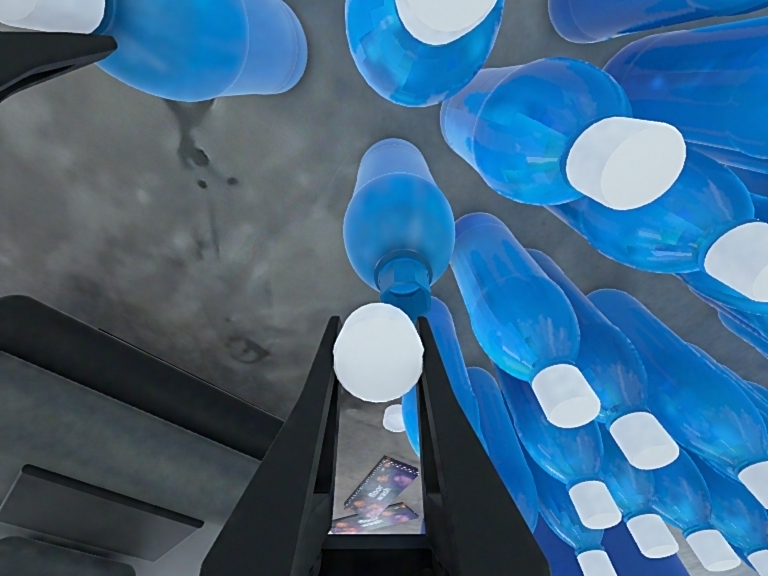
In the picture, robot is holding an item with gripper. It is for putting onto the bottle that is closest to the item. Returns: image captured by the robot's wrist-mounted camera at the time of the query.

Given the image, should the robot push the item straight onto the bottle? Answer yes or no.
No. Swing the item's rear end 2.2° left and 25.9° farther from the camera, pivoting on its leading end. Shift the item 12.6 mm right and 1.0 mm farther from the camera. Then slide it straight on.
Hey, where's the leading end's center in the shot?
(378, 340)
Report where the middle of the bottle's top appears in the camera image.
(405, 302)
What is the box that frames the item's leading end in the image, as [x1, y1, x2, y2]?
[340, 302, 416, 377]
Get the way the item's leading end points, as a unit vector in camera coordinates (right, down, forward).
[-0.02, -0.11, 0.99]
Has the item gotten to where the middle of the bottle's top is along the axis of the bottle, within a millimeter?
no
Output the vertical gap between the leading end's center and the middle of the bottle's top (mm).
27.3
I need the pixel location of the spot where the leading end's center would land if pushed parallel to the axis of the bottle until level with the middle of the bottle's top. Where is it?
(379, 302)
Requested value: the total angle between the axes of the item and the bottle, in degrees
26.0
